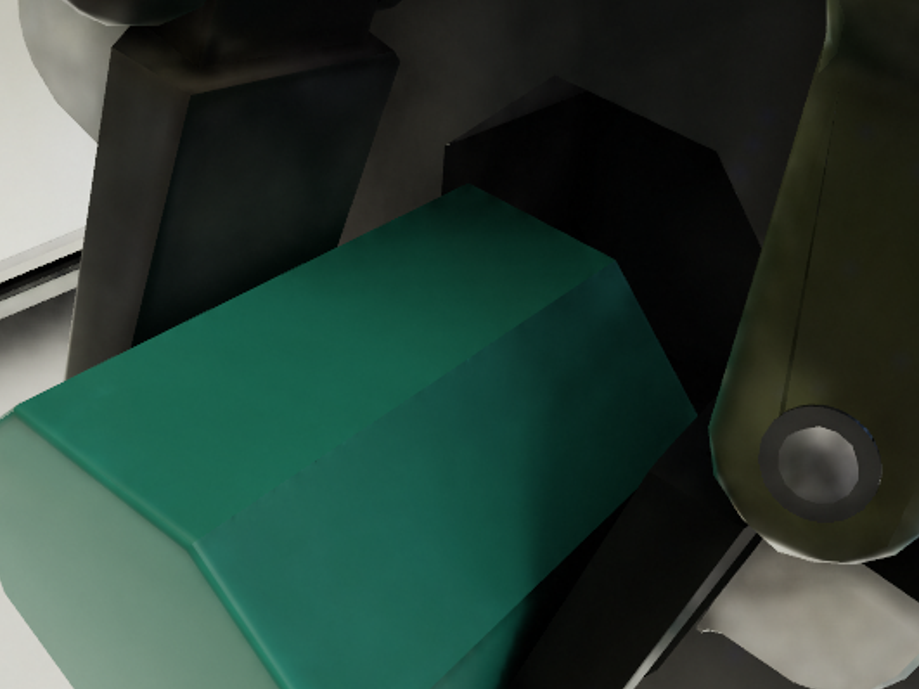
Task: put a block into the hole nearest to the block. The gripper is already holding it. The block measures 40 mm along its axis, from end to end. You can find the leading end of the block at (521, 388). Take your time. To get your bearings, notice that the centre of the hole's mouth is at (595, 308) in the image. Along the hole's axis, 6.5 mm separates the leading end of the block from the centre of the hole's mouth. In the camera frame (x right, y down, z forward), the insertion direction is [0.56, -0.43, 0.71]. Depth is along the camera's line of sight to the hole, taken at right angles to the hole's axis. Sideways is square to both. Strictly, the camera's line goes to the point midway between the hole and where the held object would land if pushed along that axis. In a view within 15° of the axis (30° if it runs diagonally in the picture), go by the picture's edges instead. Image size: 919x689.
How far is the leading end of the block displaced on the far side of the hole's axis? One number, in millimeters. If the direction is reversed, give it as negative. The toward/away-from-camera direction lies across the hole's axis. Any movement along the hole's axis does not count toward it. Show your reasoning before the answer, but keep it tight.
Leading end at (521, 388), hole at (595, 308)
Gap along the axis ≈ 6.5 mm
Pushed straight in, it lands at (564, 359)
Its miss has a component of 53.7 px further from the camera
Scale that way ≈ 7.19 px/mm
Offset = 53.7 / 7.19 = 7.5 mm
Final answer: +7.5
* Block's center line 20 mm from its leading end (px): (363, 505)
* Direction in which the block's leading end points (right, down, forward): [0.55, -0.46, 0.70]
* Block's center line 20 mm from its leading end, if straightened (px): (360, 497)
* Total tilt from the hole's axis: 2°
